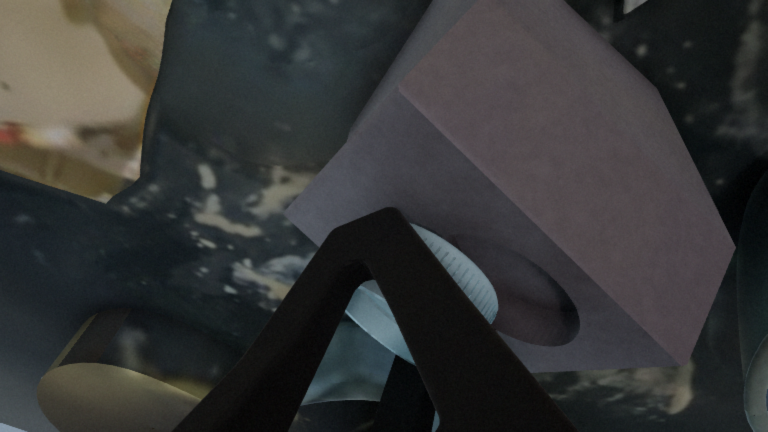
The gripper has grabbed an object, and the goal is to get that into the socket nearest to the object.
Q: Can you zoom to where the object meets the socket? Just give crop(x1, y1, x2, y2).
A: crop(280, 32, 680, 432)
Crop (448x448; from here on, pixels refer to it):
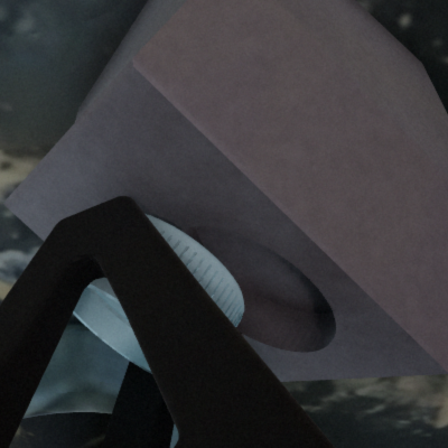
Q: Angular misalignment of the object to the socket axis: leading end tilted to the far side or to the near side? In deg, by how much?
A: near side, 5 degrees
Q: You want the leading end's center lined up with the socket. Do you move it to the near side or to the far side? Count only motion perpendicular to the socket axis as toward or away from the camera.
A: far side
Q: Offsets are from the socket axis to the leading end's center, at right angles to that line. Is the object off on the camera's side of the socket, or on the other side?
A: the camera's side
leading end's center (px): (174, 263)
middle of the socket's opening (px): (247, 292)
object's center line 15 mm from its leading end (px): (127, 329)
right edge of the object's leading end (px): (244, 311)
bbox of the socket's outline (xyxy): [168, 227, 335, 352]
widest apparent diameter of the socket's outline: 190 px
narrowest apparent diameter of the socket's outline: 87 px
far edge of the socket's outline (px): (222, 321)
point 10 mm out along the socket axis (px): (220, 334)
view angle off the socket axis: 62 degrees
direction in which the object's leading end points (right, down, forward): [0.58, -0.73, 0.37]
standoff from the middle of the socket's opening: 4.1 mm
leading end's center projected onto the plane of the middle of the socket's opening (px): (186, 247)
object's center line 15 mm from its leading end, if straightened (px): (128, 327)
